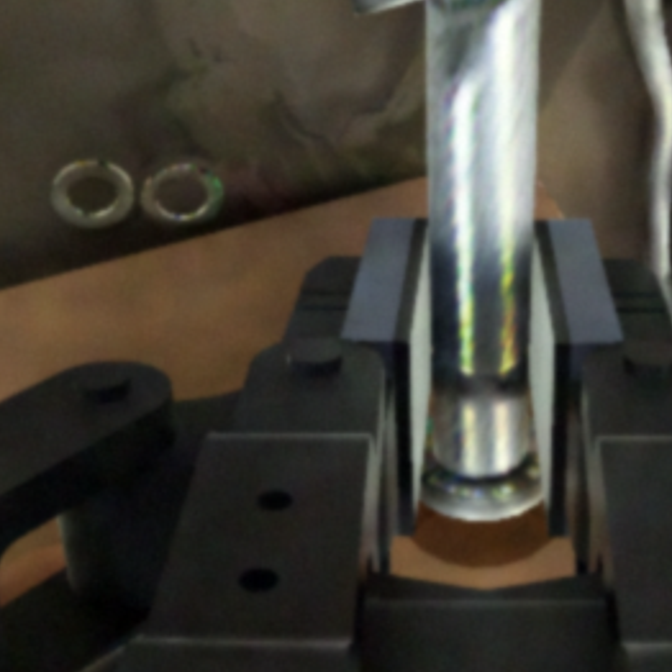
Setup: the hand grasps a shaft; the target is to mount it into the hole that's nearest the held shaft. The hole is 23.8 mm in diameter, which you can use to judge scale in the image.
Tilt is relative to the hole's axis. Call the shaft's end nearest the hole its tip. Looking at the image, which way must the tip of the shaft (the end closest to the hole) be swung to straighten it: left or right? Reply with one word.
right
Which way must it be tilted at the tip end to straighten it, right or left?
right
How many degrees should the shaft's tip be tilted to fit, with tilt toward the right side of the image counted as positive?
2°
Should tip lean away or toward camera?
away
